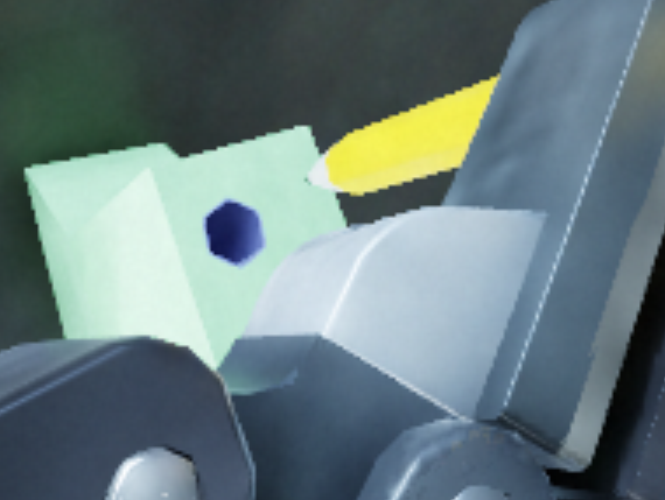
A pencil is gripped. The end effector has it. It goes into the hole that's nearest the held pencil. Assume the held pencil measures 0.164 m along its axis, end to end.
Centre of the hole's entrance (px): (234, 232)
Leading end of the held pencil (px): (307, 180)
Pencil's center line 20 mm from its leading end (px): (371, 158)
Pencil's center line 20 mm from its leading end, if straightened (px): (380, 127)
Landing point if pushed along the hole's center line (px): (234, 232)

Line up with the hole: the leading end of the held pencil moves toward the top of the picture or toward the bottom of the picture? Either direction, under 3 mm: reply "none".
none

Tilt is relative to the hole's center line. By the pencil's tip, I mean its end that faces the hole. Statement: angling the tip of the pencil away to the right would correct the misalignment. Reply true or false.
false

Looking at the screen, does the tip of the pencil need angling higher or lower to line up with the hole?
Lower

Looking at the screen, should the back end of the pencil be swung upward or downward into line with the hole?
upward
